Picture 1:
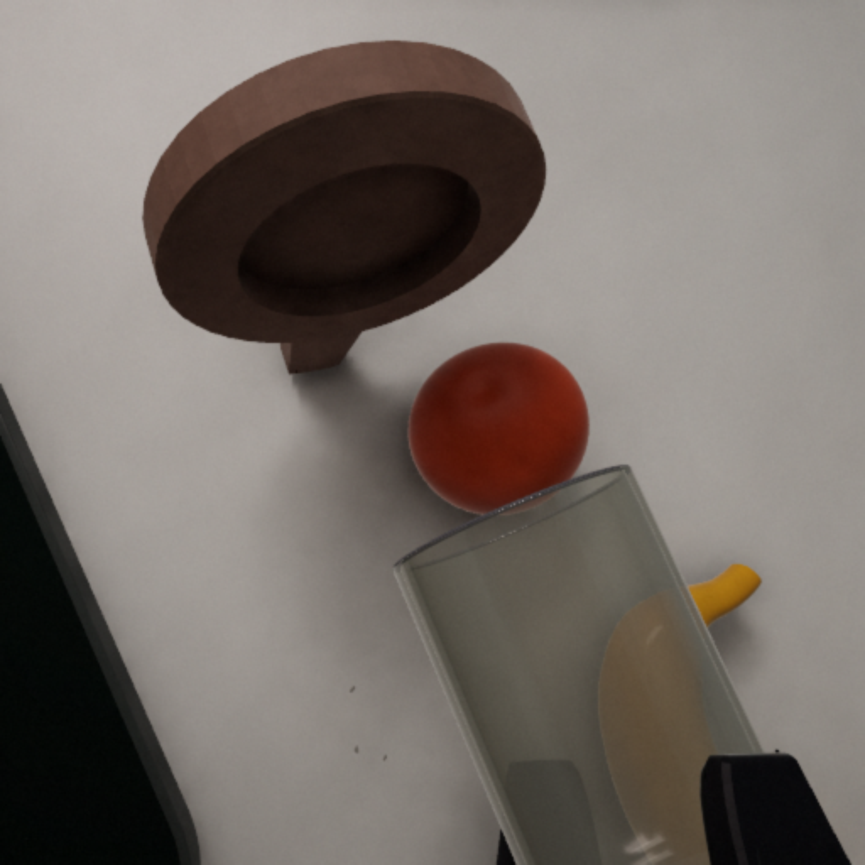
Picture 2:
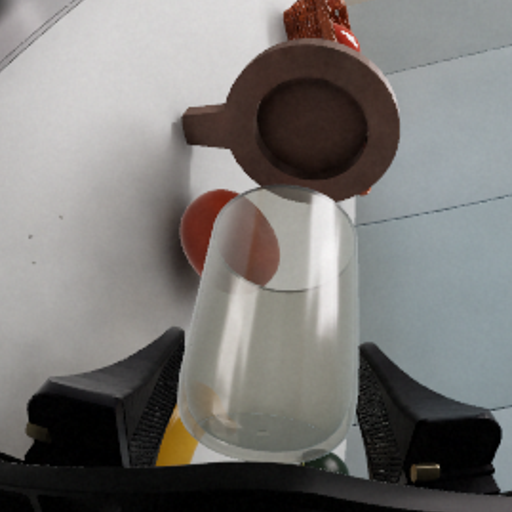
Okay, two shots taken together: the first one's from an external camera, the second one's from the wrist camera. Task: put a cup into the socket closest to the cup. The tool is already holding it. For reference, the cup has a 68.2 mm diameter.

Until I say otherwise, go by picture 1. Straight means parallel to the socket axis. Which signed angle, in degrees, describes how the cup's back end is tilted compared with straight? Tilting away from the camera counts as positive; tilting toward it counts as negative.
-5°

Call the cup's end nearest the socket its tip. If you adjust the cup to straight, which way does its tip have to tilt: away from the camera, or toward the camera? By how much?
Toward the camera, 5 degrees

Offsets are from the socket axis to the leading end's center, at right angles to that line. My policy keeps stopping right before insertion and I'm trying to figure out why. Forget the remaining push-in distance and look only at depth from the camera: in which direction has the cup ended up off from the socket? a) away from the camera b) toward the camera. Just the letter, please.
a

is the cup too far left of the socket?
no

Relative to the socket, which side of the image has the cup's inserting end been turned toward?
Left

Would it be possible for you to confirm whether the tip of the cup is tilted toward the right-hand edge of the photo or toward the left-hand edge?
It is tilted toward the left-hand edge.

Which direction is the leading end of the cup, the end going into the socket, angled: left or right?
left
